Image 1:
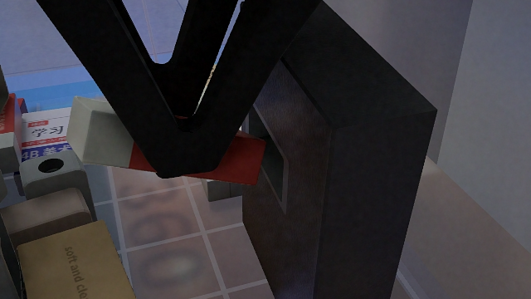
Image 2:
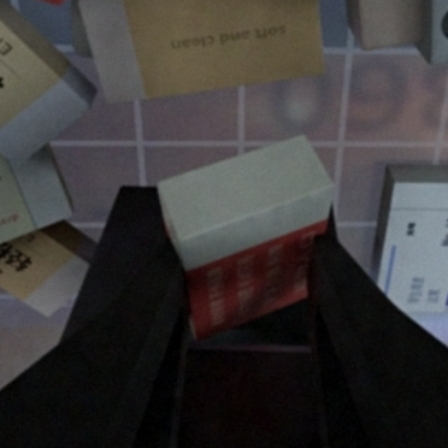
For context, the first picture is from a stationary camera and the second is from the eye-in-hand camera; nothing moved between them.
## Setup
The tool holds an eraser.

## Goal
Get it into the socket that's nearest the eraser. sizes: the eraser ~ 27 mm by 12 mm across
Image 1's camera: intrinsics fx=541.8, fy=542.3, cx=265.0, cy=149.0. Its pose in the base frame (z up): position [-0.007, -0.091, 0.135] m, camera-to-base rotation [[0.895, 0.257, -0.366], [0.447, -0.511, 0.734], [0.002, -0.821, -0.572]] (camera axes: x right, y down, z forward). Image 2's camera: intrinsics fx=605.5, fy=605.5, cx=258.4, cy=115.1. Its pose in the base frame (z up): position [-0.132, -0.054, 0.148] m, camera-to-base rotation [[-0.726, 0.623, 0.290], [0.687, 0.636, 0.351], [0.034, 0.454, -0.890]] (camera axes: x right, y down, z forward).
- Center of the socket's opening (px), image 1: [264, 148]
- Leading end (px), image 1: [240, 153]
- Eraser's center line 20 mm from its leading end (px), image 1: [172, 141]
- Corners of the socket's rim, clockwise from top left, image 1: [248, 97], [283, 159], [281, 203], [248, 139]
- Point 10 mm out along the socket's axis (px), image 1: [230, 154]
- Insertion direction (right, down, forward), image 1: [0.95, -0.18, 0.26]
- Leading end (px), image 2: [245, 294]
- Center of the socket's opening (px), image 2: [246, 317]
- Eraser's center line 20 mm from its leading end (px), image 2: [245, 251]
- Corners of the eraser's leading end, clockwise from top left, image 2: [178, 292], [290, 249], [313, 295], [196, 343]
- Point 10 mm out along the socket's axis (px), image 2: [247, 283]
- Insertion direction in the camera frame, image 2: [-0.03, 0.89, 0.45]
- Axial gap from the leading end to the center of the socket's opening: 7 mm
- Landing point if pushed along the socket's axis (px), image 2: [245, 317]
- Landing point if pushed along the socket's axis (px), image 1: [264, 148]
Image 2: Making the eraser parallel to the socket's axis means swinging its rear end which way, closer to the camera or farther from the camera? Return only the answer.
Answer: Farther
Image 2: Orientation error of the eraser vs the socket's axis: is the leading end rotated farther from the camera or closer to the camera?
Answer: Farther
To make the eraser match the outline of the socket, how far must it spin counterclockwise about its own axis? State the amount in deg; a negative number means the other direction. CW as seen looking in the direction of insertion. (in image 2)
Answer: -24
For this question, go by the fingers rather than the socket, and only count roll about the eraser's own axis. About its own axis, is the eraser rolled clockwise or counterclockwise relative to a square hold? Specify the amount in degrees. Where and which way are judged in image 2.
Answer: 22° counterclockwise
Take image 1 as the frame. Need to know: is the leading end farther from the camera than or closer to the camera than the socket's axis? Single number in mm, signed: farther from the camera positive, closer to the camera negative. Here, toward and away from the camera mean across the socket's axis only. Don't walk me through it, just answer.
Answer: 0
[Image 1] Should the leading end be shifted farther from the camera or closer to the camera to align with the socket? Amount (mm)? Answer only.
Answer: 0 mm
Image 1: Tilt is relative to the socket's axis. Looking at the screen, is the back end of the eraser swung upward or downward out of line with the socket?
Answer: upward
